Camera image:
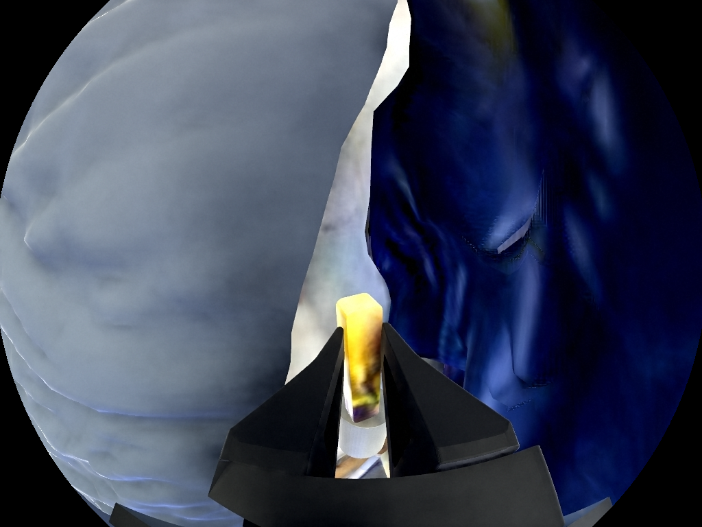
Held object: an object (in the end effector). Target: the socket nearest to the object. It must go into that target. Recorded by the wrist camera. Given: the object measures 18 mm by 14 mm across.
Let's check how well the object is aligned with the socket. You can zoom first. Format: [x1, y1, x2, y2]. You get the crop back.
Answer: [300, 330, 430, 460]
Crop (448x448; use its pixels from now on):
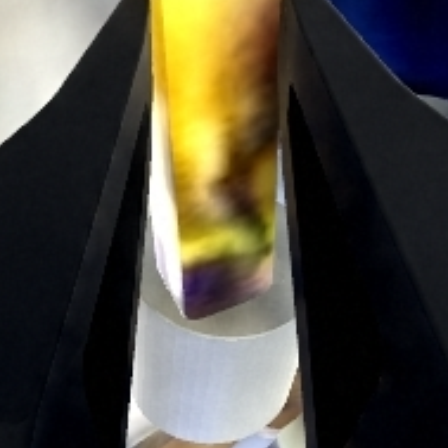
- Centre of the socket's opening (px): (228, 258)
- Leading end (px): (214, 284)
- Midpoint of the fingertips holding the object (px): (215, 17)
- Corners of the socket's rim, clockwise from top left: (172, 234), (266, 223), (285, 281), (186, 295)
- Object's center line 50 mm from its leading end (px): (208, 100)
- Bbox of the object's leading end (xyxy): [160, 244, 269, 326]
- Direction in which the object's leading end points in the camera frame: [0.05, 0.93, 0.36]
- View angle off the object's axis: 34°
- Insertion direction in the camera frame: [-0.04, 0.93, 0.36]
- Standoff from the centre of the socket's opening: 4.9 mm
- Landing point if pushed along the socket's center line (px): (212, 298)
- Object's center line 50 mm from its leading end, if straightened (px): (238, 99)

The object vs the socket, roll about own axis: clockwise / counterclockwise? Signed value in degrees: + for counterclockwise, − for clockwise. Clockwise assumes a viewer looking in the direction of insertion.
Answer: 13

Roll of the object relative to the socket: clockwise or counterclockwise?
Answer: Counterclockwise

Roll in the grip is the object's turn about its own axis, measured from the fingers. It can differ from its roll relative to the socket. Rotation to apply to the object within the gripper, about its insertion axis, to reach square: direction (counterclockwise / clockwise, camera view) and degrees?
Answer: clockwise, 24°

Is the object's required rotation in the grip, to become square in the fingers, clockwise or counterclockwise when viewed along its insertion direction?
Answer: Clockwise

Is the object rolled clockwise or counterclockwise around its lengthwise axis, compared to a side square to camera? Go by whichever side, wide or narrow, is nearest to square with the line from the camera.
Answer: Counterclockwise

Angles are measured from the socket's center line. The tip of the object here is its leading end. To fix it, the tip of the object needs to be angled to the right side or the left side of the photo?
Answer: It needs to be angled to the left side.

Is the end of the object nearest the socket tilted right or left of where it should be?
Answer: right

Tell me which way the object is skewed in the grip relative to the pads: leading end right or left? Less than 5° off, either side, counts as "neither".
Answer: neither

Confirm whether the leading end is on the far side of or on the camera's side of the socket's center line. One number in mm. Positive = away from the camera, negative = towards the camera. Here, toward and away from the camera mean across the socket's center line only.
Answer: -10.4
